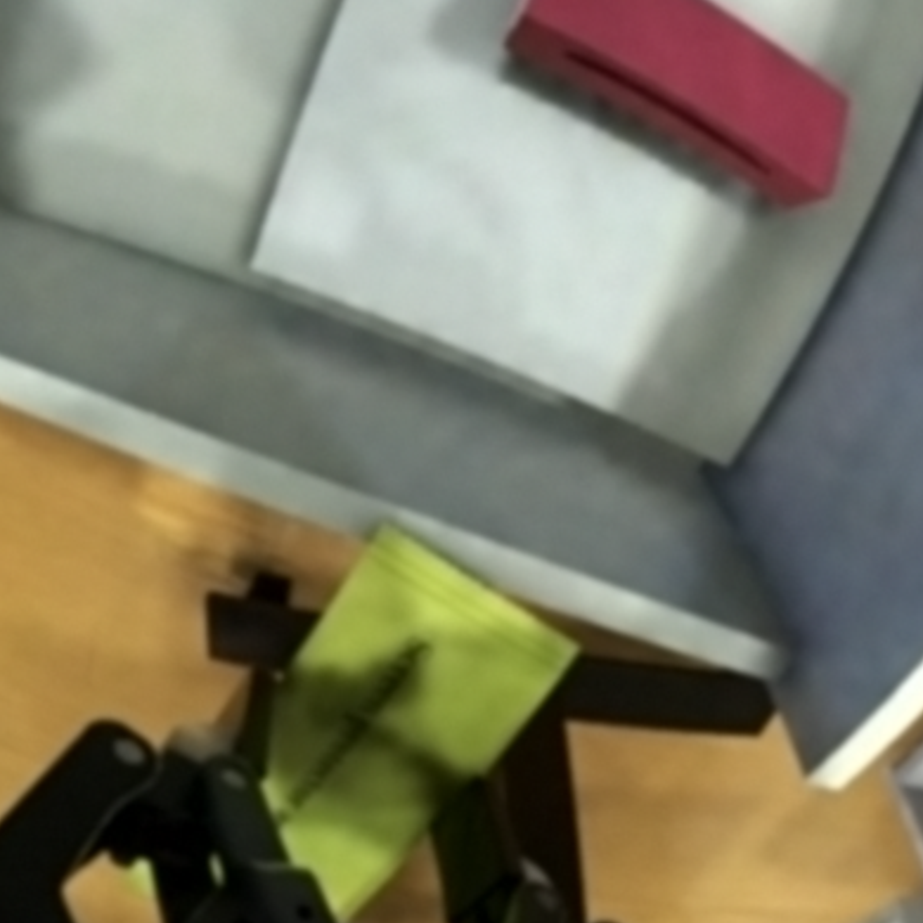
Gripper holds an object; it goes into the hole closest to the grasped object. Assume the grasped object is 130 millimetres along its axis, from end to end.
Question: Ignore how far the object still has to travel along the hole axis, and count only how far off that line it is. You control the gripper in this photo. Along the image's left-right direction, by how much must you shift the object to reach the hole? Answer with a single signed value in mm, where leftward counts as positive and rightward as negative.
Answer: -0.9 mm
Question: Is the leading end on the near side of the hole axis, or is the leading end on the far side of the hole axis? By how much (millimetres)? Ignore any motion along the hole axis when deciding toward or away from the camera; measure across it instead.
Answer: 0.7 mm to the near side
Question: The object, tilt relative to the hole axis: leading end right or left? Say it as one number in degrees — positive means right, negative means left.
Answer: 11
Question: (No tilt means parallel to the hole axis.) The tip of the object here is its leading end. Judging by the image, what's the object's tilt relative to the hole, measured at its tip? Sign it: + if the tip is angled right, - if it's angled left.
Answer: 11°
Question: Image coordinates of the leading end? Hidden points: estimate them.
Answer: [489, 588]
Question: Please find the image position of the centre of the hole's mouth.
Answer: [675, 110]
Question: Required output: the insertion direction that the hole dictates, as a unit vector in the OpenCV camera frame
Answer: [0.38, -0.92, -0.10]
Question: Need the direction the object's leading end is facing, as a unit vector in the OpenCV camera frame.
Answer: [0.55, -0.83, -0.14]
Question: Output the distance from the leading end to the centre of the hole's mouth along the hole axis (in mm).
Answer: 124.9
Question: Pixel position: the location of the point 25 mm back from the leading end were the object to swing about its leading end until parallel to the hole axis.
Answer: [444, 683]
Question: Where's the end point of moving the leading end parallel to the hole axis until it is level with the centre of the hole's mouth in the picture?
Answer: [672, 108]
